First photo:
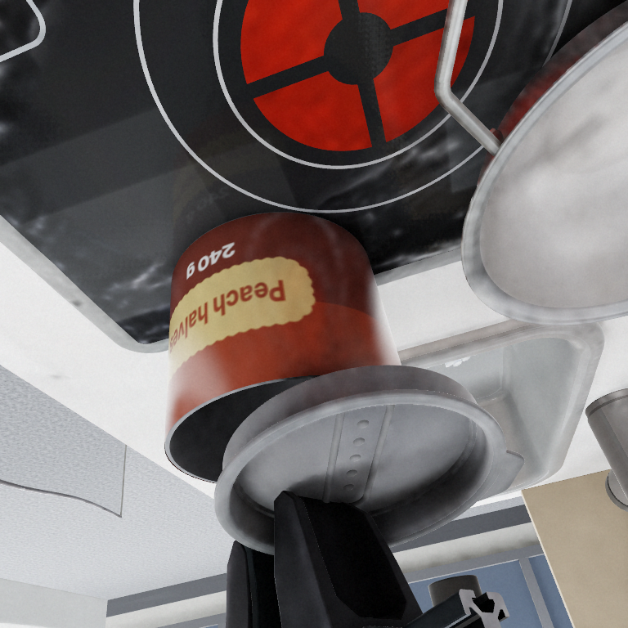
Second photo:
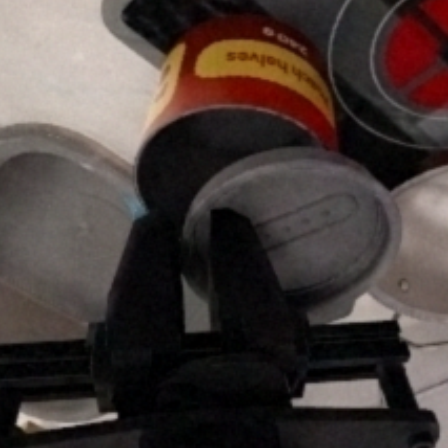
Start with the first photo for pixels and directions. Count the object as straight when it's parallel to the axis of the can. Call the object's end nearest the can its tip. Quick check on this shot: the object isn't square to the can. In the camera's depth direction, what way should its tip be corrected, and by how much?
Toward the camera, 10.7°
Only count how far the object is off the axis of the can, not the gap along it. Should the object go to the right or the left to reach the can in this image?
The left
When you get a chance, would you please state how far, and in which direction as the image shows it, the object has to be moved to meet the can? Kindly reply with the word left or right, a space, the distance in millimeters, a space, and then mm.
left 14.4 mm
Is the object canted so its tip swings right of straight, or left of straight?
Left
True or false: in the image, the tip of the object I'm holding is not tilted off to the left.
False
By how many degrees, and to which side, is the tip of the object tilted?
1.9° to the left
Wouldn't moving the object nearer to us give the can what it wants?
No
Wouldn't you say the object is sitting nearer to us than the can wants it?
Yes
